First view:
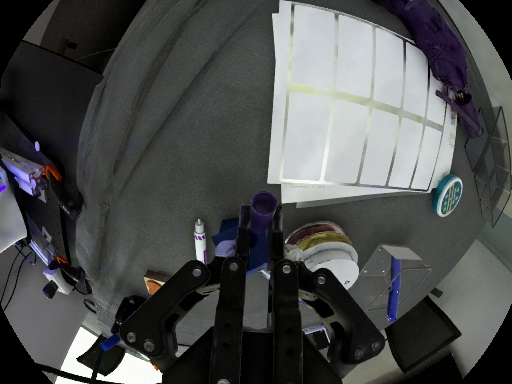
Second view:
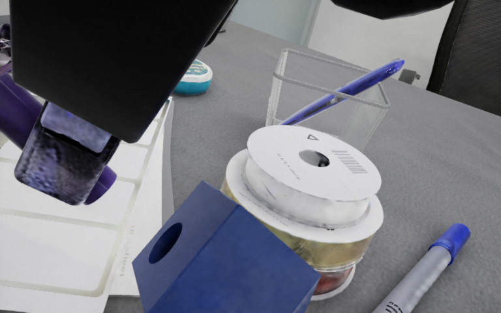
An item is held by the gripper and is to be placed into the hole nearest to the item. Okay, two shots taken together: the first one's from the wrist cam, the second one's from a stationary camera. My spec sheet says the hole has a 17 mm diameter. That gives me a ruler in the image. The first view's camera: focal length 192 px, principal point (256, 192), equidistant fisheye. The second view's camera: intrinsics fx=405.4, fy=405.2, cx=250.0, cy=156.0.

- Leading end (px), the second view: (101, 189)
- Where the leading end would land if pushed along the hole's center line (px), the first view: (255, 236)
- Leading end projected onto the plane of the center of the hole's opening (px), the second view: (162, 236)
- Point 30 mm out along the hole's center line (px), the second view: (95, 189)

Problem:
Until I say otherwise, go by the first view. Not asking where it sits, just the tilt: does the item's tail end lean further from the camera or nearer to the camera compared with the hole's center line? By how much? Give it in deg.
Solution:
Nearer, 8°

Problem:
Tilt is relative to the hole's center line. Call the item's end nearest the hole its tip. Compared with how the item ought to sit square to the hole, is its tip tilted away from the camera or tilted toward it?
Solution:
Away from the camera
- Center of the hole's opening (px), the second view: (165, 242)
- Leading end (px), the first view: (258, 224)
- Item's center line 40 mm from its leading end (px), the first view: (263, 206)
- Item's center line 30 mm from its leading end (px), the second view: (29, 125)

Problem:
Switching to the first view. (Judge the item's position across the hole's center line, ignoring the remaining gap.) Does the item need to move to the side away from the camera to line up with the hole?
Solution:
No

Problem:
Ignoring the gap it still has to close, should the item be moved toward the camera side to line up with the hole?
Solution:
Yes
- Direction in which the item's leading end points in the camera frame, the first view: [-0.05, 0.40, 0.91]
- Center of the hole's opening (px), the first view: (247, 239)
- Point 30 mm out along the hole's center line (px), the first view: (250, 226)
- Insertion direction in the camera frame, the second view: [0.68, 0.64, 0.35]

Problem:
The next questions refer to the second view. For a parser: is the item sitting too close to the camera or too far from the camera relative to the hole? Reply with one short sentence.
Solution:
It is too far from the camera.

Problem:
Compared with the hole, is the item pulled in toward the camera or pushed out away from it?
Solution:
Pushed out
